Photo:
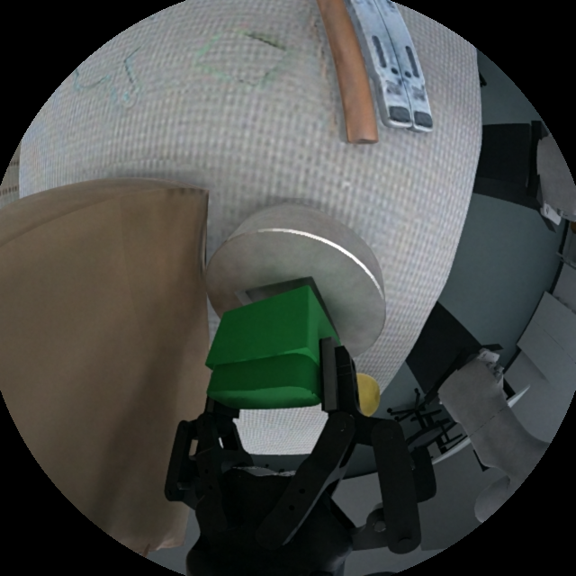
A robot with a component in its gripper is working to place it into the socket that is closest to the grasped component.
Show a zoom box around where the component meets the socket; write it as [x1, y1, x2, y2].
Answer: [170, 190, 410, 430]
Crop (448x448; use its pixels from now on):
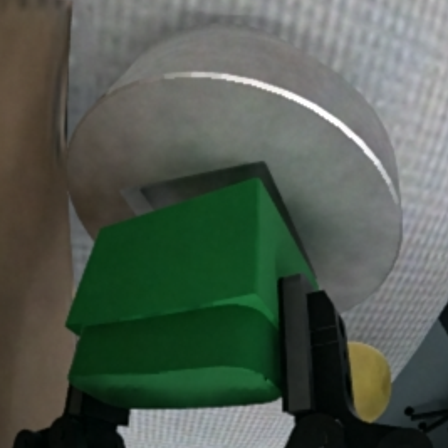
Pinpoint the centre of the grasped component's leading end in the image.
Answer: (214, 261)
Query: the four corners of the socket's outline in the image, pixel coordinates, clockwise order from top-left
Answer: (118, 190), (264, 160), (317, 279), (190, 286)
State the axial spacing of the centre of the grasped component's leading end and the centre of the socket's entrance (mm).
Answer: 14.6 mm
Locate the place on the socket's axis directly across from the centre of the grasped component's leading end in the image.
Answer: (209, 265)
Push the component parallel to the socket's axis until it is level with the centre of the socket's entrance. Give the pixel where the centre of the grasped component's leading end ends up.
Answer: (224, 232)
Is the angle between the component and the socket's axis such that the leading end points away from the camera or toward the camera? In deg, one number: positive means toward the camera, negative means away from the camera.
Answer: -3.5
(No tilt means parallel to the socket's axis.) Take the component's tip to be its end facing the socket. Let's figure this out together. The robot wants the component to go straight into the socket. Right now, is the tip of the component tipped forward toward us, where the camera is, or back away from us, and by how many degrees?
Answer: Back away from us, 3.5 degrees.
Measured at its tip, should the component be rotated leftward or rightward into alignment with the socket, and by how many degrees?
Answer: Rightward, 10.3°
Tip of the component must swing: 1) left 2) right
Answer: 2
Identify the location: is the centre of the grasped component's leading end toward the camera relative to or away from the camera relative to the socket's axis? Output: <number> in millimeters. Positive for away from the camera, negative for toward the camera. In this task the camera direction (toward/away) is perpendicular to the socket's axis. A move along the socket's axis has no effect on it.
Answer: -3.5
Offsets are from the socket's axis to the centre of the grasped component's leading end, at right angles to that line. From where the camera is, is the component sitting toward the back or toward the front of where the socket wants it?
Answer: front
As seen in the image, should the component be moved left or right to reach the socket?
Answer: Left
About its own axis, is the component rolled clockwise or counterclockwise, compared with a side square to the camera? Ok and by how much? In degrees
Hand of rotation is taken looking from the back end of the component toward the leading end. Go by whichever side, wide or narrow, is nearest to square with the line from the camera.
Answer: counterclockwise, 31.9 deg
